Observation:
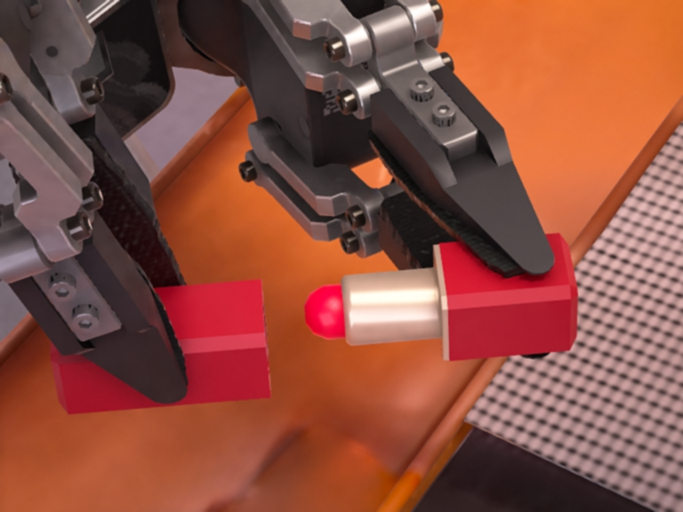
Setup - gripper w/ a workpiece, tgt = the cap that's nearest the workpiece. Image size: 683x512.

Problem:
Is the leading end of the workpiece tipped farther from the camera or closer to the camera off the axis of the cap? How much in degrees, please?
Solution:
0°
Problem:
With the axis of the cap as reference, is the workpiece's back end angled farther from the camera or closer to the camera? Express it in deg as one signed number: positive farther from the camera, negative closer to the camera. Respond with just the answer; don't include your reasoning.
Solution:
0
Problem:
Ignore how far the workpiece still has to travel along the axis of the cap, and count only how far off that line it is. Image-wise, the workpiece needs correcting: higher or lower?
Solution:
Lower
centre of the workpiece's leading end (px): (304, 314)
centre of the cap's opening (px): (266, 338)
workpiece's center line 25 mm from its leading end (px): (417, 304)
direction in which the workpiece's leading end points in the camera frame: [-1.00, 0.09, -0.02]
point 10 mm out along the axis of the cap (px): (311, 334)
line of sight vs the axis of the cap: 89°
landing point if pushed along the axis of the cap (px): (264, 317)
